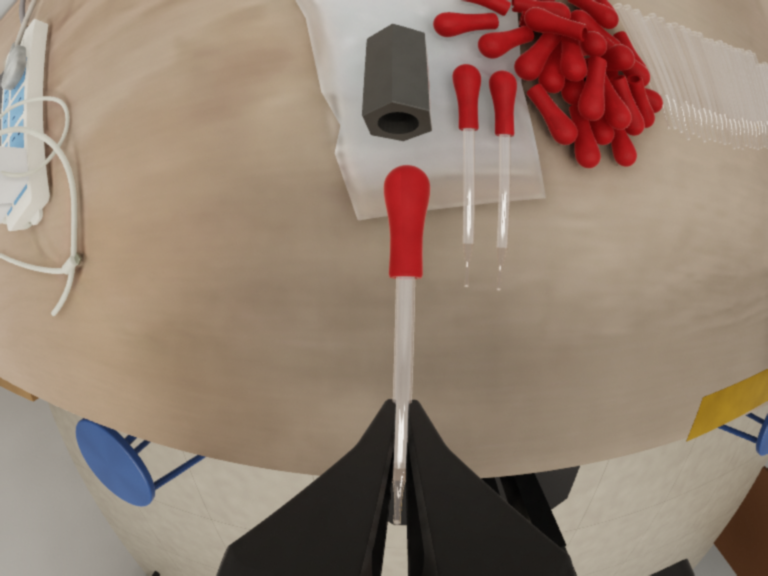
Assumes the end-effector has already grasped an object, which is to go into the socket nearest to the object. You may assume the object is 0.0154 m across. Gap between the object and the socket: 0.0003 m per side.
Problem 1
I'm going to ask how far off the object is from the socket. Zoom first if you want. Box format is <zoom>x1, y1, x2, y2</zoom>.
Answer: <zoom>250, 30, 560, 340</zoom>
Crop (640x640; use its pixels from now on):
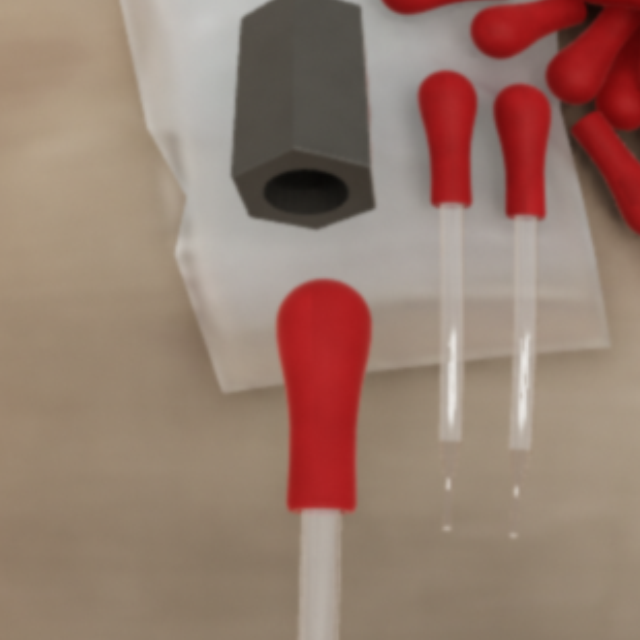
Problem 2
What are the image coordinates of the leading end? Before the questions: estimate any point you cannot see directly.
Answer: (324, 283)
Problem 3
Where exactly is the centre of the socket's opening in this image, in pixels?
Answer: (306, 193)
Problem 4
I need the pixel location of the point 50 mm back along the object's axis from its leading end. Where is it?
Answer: (319, 594)
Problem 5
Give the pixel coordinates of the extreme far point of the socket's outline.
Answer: (306, 214)
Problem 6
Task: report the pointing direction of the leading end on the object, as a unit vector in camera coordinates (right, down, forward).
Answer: [0.03, -1.00, 0.09]
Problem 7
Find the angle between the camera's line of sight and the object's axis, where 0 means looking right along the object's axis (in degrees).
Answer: 63.9°
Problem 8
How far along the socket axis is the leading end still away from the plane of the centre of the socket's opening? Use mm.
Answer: 24 mm
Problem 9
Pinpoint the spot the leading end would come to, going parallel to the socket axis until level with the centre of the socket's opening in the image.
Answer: (323, 164)
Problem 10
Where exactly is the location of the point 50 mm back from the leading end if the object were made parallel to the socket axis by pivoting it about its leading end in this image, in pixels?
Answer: (322, 594)
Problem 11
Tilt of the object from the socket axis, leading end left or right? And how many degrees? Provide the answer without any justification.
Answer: Right, 0.6°
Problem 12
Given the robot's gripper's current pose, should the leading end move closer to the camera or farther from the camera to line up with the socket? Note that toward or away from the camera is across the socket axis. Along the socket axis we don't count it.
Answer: Farther
